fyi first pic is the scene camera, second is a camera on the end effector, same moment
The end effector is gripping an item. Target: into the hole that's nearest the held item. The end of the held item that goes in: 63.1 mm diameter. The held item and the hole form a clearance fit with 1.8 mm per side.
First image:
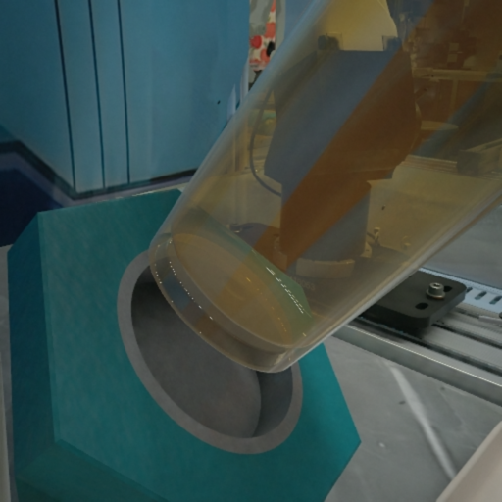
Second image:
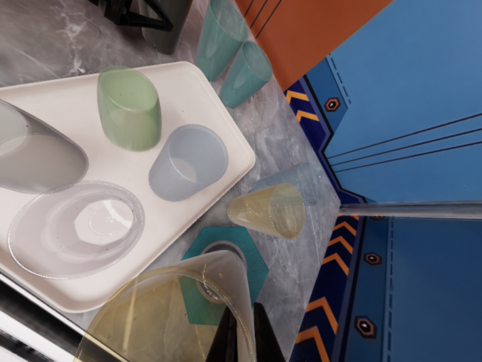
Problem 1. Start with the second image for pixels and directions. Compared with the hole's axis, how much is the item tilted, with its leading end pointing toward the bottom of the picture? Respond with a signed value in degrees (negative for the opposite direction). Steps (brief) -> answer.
Leading end at (224, 273)
50 mm back along its center line: (214, 289)
If it were straight, that would be at (214, 276)
The difference has a component of 13.4 px toward the bottom of the picture
At about 1.19 px/mm, that's 13.4 / 1.19 = 11.3 mm
Its back end leans asin(11.3 / 50) = 13° that way, so its leading end points toward the top of the picture
Answer: -13
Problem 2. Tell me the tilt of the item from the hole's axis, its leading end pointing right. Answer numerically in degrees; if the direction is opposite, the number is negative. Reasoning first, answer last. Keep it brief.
Leading end at (224, 273)
50 mm back along its center line: (214, 289)
If it were straight, that would be at (214, 276)
The difference has a component of 0.9 px right
At about 0.94 px/mm, that's 0.9 / 0.94 = 1.0 mm
Its back end leans asin(1.0 / 50) = 1° that way, so its leading end points left
Answer: -1
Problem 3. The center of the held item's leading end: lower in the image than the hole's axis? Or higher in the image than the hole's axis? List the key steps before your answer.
Leading end at (224, 273), hole at (220, 268)
Gap along the axis ≈ 9.6 mm
Pushed straight in, it lands at (225, 273)
Its miss has a component of 4.6 px toward the bottom of the picture
Scale that way ≈ 0.83 px/mm
Offset = 4.6 / 0.83 = 5.5 mm
Answer: lower
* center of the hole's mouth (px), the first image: (218, 339)
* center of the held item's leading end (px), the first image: (222, 300)
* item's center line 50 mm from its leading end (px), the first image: (328, 187)
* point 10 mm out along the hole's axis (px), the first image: (238, 323)
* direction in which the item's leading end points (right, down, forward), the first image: [-0.64, 0.70, 0.31]
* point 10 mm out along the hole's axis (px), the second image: (219, 269)
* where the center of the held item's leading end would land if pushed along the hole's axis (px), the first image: (204, 315)
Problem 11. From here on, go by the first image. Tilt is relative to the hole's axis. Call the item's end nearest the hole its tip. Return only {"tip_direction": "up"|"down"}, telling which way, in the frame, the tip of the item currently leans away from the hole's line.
{"tip_direction": "down"}
